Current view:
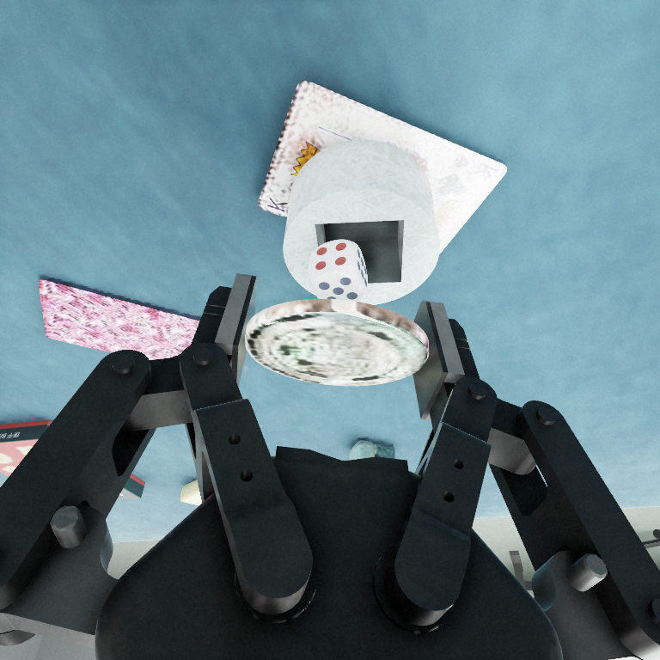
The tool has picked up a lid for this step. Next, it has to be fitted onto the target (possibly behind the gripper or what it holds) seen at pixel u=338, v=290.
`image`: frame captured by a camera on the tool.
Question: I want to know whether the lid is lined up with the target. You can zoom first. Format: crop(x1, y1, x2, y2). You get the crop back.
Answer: crop(190, 170, 460, 440)
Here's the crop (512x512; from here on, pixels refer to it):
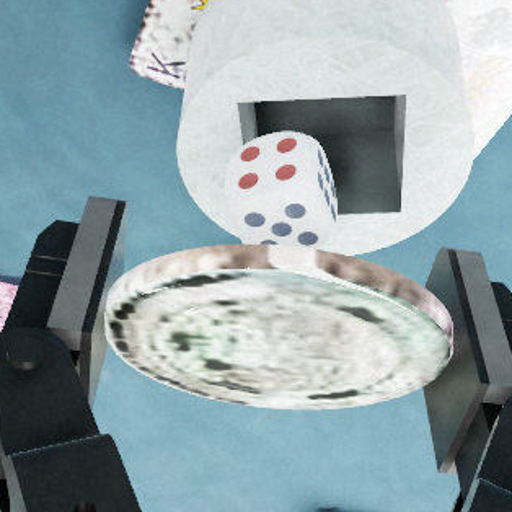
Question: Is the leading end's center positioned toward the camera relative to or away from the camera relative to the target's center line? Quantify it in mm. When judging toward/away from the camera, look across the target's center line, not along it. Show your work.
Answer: Leading end at (277, 331), target at (281, 229)
Gap along the axis ≈ 19.7 mm
Pushed straight on, it lands at (280, 246)
Its miss has a component of 17.6 px away from the camera
Scale that way ≈ 3.63 px/mm
Offset = 17.6 / 3.63 = 4.8 mm
Answer: Away, 4.8 mm
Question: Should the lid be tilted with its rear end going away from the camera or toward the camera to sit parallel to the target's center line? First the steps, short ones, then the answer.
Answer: Leading end at (277, 331)
10 mm back along its center line: (273, 385)
If it were straight, that would be at (275, 380)
The difference has a component of 6.4 px away from the camera
At about 3.22 px/mm, that's 6.4 / 3.22 = 2.0 mm
Its rear end leans asin(2.0 / 10) = 12° that way, so its leading end points toward the camera
Answer: Toward
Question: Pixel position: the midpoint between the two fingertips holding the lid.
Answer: (278, 269)
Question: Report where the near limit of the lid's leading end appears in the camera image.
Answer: (278, 244)
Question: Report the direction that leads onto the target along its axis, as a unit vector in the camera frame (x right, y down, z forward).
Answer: [0.04, -0.79, 0.61]
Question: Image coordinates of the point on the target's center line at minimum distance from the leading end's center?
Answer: (278, 314)
